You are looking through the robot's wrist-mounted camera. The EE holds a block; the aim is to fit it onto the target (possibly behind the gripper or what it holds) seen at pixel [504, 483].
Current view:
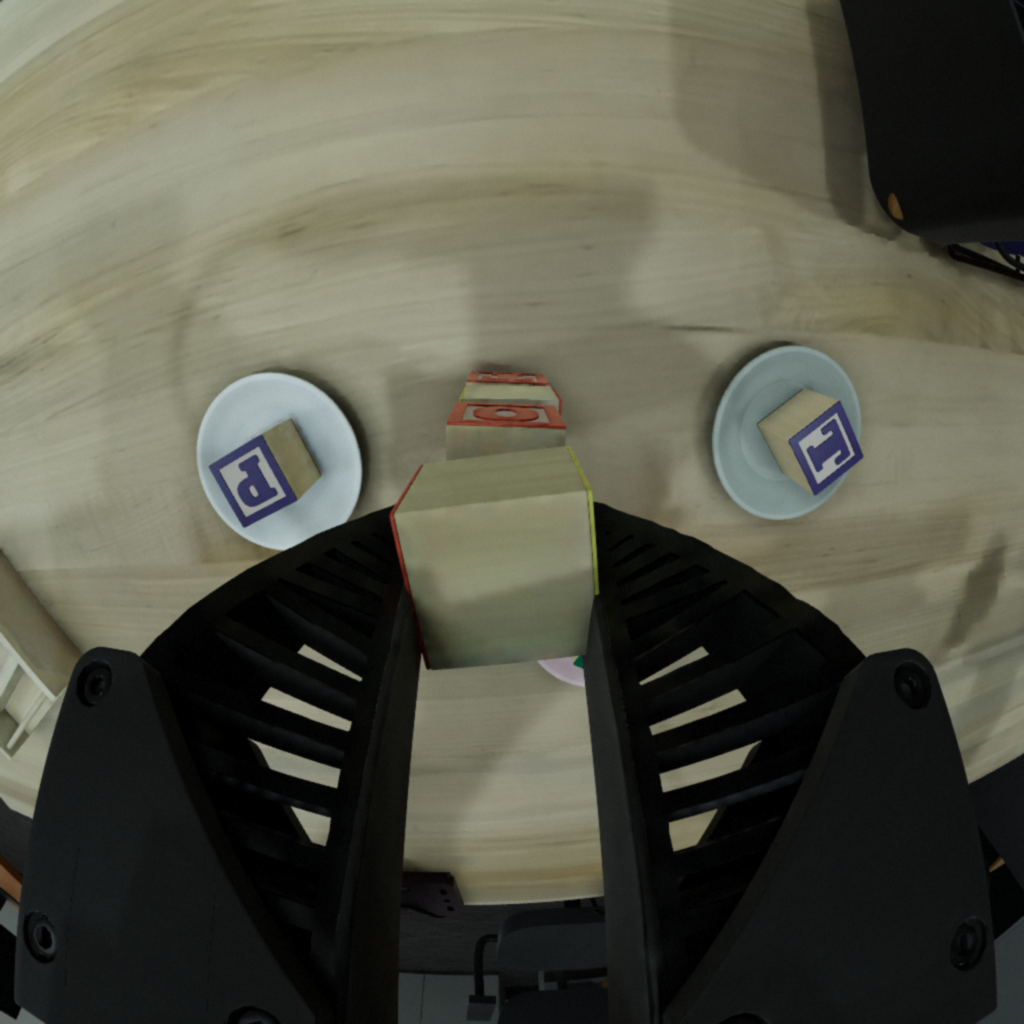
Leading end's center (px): [504, 522]
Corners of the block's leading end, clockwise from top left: [420, 464], [570, 445], [581, 575], [445, 590]
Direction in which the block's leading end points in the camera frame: [0.00, -0.35, 0.94]
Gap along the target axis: 22.9 mm
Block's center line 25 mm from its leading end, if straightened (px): [505, 582]
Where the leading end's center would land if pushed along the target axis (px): [503, 485]
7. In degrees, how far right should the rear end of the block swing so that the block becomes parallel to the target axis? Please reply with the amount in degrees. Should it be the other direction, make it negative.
1
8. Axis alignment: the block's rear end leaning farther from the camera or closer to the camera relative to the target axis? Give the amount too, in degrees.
Closer, 2°
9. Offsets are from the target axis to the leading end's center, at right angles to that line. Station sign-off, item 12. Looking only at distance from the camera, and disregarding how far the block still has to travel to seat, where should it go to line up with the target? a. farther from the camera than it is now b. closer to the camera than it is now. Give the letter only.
b
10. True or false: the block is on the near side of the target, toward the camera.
False
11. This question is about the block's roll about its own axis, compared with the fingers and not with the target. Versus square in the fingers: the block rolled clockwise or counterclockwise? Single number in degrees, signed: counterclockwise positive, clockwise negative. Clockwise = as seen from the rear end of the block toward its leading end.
7
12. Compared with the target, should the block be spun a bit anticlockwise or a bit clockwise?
clockwise
